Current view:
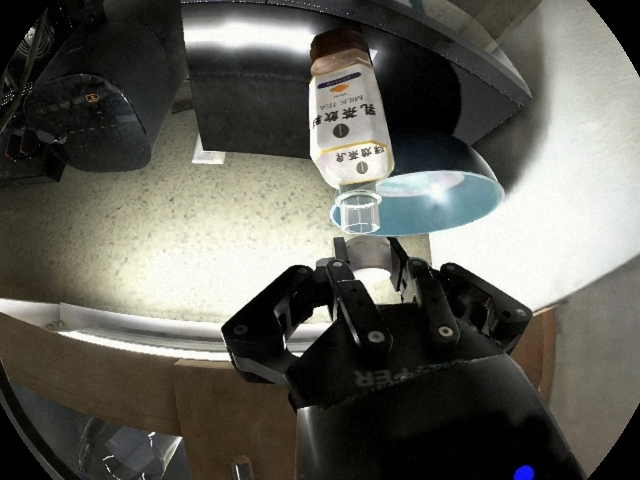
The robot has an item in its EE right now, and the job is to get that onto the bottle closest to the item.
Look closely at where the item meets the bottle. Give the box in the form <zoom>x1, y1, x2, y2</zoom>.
<zoom>320, 220, 420, 320</zoom>
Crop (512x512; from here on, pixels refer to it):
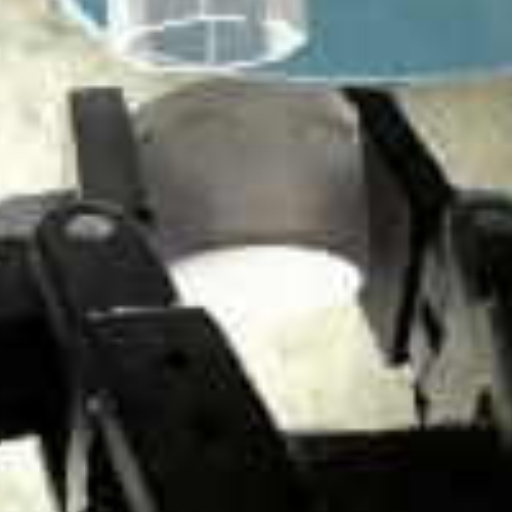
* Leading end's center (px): x=238, y=128
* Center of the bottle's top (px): x=208, y=46
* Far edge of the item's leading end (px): x=240, y=174
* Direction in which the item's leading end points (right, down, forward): [0.01, -0.90, 0.43]
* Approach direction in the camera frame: [-0.02, -0.97, 0.25]
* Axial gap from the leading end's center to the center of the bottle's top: 11 mm
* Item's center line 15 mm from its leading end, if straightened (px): x=245, y=242

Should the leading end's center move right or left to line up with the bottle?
Left

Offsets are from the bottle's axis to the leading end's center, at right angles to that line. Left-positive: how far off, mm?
-3 mm

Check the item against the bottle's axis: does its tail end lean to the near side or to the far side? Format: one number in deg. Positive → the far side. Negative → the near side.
-11.6

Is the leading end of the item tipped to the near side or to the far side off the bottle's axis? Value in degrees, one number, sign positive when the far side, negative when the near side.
+11.6
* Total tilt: 11.6°
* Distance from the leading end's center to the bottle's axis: 3 mm
